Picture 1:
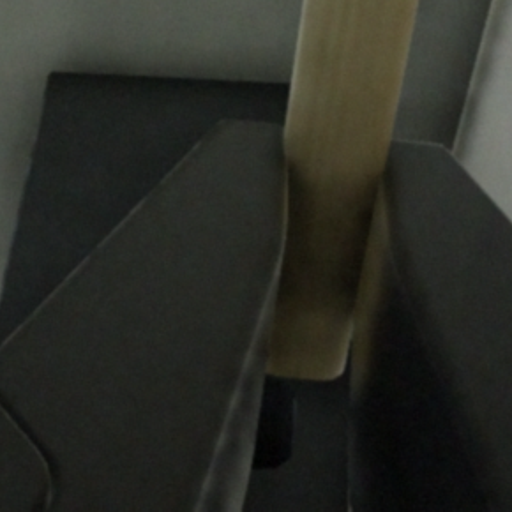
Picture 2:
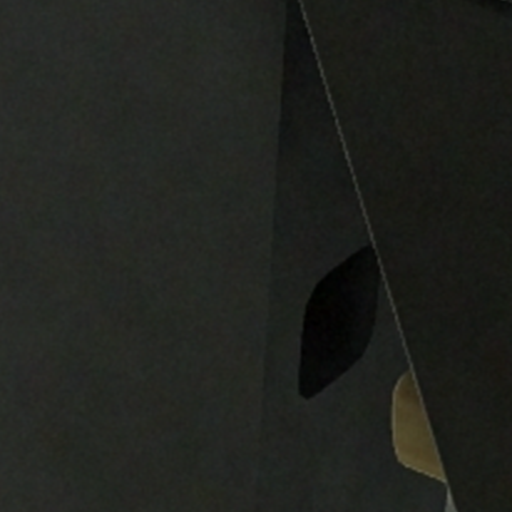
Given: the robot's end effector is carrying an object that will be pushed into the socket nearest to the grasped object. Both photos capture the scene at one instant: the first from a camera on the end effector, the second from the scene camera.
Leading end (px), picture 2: [417, 401]
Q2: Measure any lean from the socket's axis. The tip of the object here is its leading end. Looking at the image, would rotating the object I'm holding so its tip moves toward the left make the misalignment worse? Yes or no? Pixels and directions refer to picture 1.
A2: Yes
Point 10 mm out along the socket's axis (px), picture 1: [237, 311]
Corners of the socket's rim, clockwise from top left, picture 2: [305, 289], [384, 231], [372, 350], [295, 411]
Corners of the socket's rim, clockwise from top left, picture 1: [179, 372], [298, 378], [293, 471], [169, 464]
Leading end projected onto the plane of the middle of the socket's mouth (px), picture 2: [300, 349]
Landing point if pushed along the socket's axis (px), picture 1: [295, 425]
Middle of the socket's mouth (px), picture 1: [235, 420]
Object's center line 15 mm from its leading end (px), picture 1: [327, 190]
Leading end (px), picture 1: [299, 347]
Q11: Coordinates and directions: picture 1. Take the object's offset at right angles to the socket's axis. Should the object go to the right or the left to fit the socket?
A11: It should go to the left.
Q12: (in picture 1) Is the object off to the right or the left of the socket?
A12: It's off to the right.
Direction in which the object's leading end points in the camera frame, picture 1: [-0.09, 0.73, 0.68]
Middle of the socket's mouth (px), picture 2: [340, 321]
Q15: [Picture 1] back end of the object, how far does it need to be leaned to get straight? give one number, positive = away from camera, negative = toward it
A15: +7°
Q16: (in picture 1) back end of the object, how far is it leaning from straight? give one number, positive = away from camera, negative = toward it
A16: -7°
